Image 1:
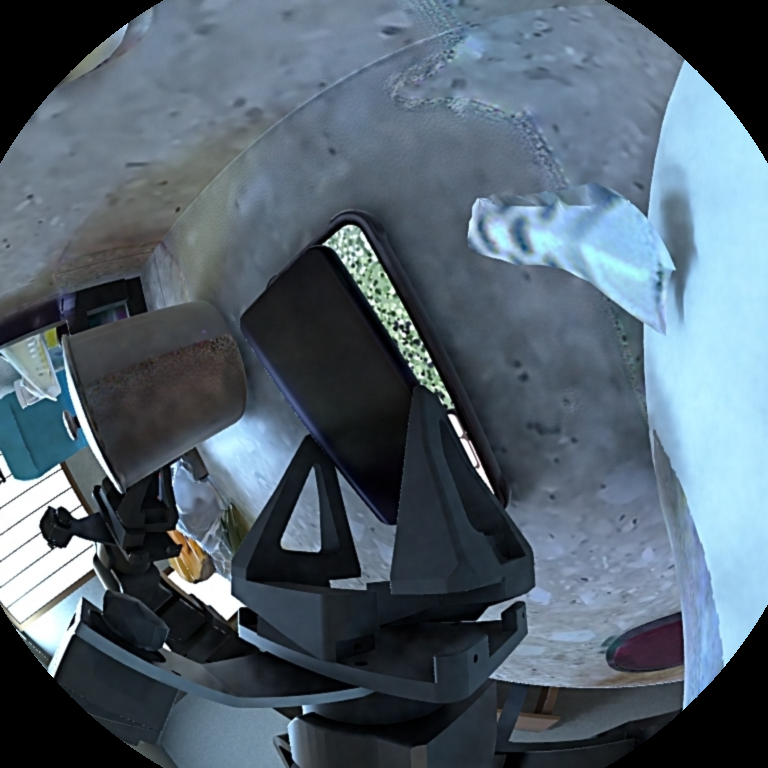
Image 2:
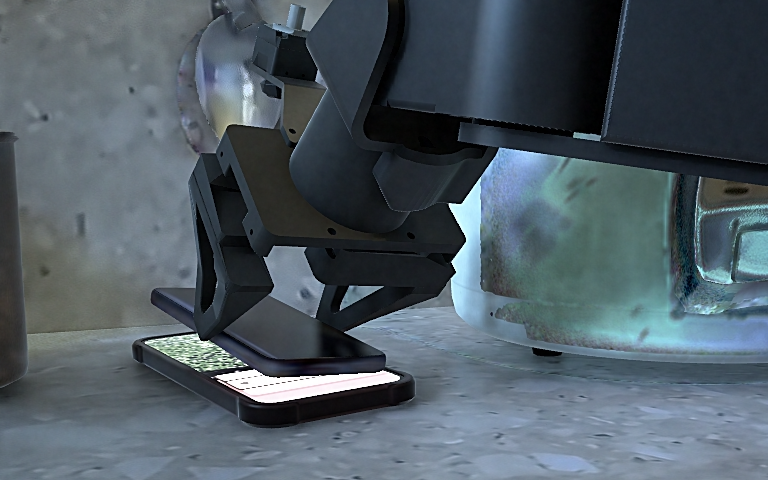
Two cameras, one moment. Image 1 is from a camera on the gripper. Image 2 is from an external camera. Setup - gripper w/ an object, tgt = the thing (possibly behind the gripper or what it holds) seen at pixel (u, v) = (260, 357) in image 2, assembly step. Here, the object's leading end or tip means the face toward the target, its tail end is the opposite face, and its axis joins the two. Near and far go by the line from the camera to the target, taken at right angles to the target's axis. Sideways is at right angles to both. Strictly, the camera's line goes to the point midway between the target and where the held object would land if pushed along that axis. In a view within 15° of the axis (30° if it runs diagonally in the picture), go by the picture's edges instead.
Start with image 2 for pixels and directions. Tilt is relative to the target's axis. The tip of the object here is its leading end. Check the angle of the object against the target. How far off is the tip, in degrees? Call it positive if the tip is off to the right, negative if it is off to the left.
-8.2°
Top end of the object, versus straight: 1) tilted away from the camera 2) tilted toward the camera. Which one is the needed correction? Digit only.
1
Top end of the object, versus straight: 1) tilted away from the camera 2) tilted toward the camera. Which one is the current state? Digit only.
2
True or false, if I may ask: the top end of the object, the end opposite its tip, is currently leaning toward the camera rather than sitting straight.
True
